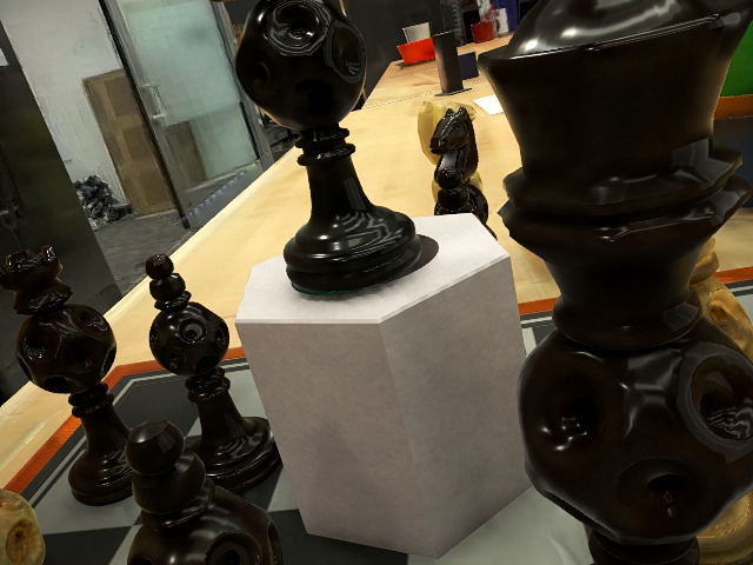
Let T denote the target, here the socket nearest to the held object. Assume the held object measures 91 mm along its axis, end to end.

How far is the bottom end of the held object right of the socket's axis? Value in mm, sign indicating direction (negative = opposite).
-3
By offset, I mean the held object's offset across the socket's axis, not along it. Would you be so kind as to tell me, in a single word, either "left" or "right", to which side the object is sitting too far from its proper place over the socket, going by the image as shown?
left
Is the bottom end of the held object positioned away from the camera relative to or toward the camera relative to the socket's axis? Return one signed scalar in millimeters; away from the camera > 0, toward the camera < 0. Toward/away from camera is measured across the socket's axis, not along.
-6
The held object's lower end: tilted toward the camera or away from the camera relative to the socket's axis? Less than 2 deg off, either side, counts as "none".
none
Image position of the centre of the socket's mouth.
(365, 260)
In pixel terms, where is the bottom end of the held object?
(355, 265)
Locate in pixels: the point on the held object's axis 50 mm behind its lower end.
(295, 39)
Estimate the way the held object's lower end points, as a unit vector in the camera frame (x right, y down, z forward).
[0.23, 0.90, 0.36]
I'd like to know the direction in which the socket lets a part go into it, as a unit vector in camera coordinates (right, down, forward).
[0.22, 0.90, 0.36]
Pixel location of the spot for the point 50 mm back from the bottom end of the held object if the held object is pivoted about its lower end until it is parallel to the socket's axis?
(297, 39)
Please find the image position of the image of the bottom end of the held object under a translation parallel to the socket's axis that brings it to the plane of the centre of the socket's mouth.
(357, 271)
